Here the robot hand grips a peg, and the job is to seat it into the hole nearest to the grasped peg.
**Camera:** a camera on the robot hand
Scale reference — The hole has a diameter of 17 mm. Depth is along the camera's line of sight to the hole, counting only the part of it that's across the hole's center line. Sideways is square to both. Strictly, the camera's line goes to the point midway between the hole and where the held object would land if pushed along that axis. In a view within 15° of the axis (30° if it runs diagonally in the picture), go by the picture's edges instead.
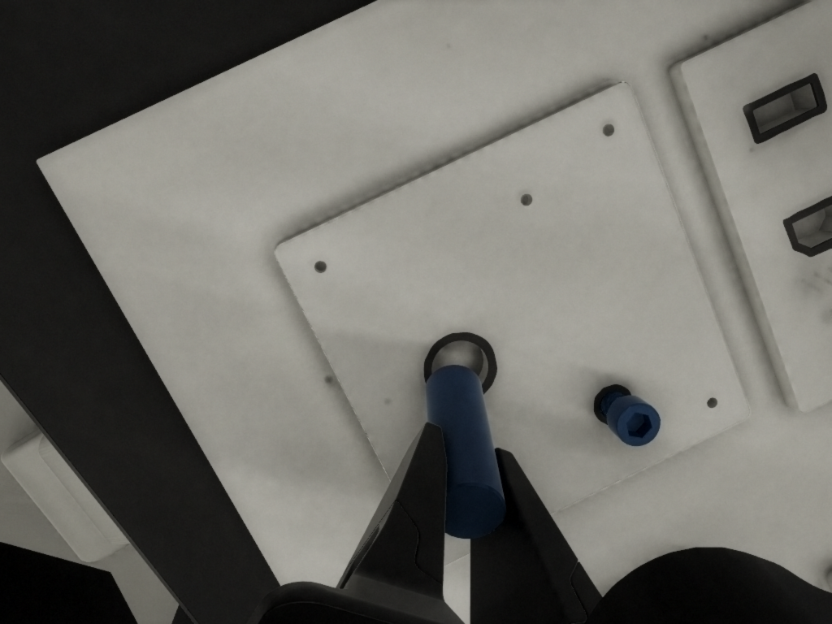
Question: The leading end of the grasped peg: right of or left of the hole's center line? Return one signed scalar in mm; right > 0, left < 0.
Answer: -4.7
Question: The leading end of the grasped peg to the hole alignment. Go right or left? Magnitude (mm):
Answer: 4.7 mm right
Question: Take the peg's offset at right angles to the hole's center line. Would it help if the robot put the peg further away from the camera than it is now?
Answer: No
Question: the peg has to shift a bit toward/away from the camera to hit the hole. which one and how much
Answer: toward, 1.0 mm
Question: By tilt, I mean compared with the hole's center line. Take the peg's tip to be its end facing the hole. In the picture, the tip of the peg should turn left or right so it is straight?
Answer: left
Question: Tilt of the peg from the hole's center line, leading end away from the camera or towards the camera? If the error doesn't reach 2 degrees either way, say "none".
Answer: Towards
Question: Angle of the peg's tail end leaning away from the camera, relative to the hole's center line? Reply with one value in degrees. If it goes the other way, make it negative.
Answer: 11
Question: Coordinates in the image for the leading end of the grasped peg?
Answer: [453, 388]
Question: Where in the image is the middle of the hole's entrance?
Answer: [460, 368]
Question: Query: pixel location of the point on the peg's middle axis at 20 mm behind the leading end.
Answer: [459, 430]
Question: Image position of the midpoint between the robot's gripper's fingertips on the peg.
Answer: [452, 447]
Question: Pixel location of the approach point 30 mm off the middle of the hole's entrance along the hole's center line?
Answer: [480, 400]
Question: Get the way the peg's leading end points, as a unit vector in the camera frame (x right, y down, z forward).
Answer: [-0.02, -0.44, 0.90]
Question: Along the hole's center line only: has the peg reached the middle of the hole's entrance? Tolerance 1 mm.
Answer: No
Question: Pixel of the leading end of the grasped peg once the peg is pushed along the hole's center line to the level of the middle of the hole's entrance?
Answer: [448, 379]
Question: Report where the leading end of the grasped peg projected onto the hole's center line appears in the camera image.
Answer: [465, 376]
